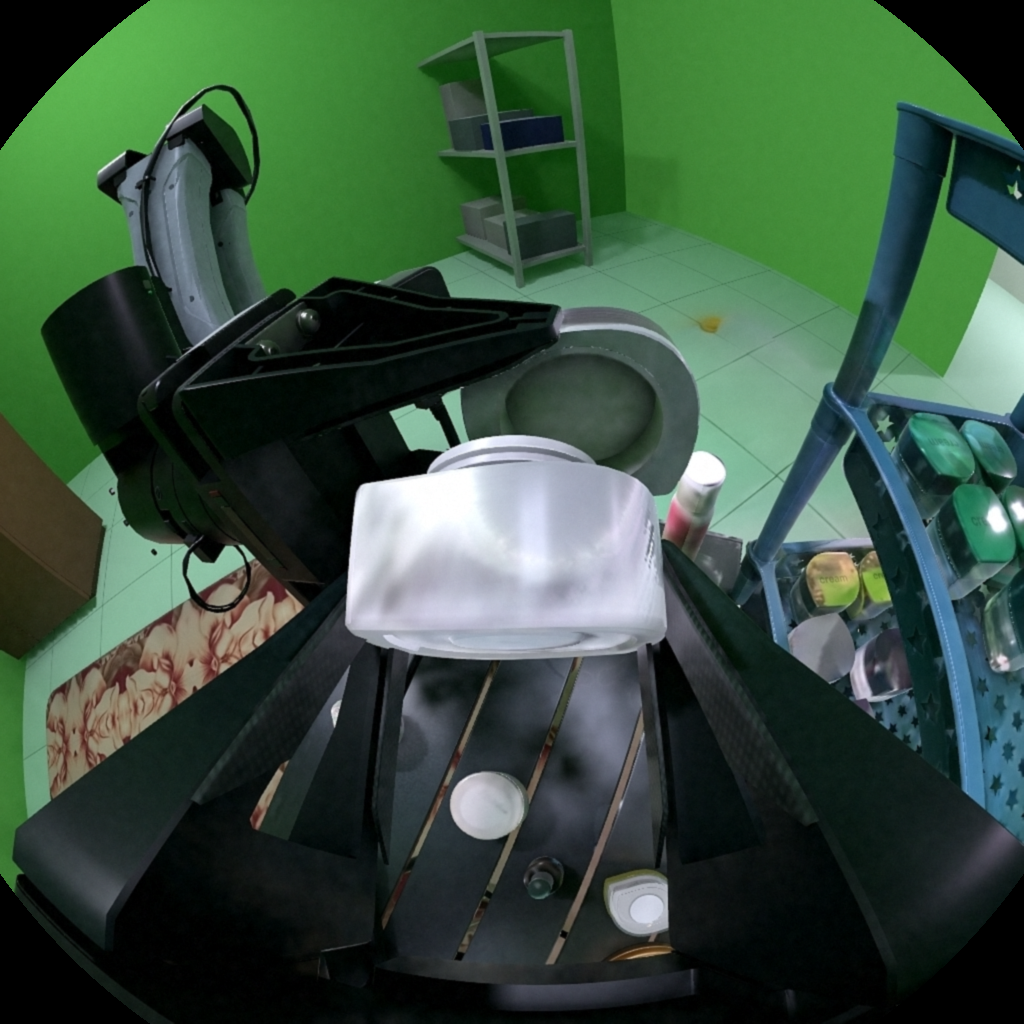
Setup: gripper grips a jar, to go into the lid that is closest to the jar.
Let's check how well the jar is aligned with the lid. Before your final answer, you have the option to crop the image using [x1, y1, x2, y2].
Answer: [260, 250, 790, 780]
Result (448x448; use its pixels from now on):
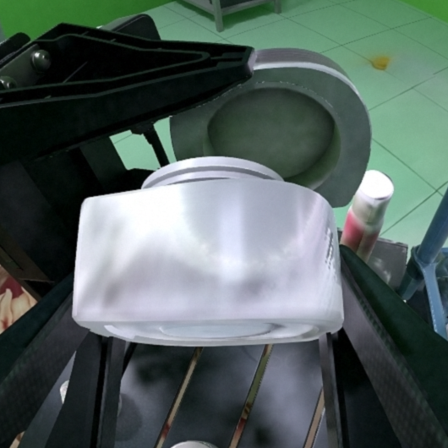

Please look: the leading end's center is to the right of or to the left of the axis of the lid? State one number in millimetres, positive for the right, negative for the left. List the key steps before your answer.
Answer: Leading end at [214, 198], lid at [272, 150]
Gap along the axis ≈ 17.4 mm
Pushed straight in, it lands at [220, 156]
Its miss has a component of 51.7 px to the left
Scale that way ≈ 3.64 px/mm
Offset = 51.7 / 3.64 = 14.2 mm
=> -14.2

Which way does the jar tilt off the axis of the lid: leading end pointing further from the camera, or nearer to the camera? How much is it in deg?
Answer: 20° nearer

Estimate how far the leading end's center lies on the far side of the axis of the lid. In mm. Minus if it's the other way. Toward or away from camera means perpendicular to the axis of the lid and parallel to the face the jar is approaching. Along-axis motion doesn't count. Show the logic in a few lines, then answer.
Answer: Leading end at [214, 198], lid at [272, 150]
Gap along the axis ≈ 17.4 mm
Pushed straight in, it lands at [220, 156]
Its miss has a component of 8.3 px further from the camera
Scale that way ≈ 2.96 px/mm
Offset = 8.3 / 2.96 = 2.8 mm
=> 2.8

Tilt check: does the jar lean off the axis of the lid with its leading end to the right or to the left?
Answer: left
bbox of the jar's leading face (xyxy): [140, 156, 288, 227]
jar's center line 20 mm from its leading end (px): [214, 278]
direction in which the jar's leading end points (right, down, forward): [0.00, -0.91, 0.41]
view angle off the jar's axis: 62°
